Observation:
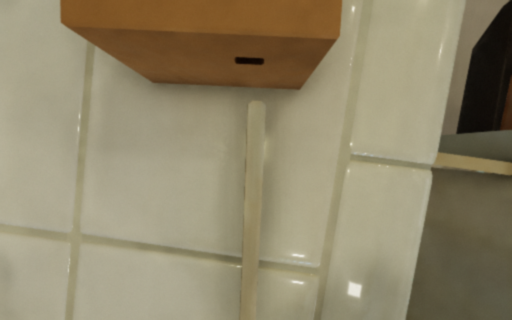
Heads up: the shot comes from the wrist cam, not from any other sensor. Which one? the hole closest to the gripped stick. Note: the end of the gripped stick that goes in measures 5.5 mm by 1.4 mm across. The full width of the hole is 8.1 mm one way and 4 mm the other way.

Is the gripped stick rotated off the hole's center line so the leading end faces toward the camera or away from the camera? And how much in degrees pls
toward, 5°
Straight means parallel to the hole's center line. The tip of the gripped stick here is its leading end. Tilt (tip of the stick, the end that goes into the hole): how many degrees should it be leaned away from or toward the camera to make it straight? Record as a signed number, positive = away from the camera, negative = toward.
5°
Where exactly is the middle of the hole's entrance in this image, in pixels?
(249, 61)
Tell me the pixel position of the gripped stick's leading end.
(256, 101)
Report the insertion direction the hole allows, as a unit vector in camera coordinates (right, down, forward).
[0.05, -1.00, -0.06]
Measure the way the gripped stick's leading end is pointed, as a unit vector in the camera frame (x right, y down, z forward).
[0.05, -0.99, -0.14]
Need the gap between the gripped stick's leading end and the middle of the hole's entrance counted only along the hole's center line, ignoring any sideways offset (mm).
11 mm
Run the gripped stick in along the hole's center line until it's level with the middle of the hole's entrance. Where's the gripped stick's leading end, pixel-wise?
(258, 61)
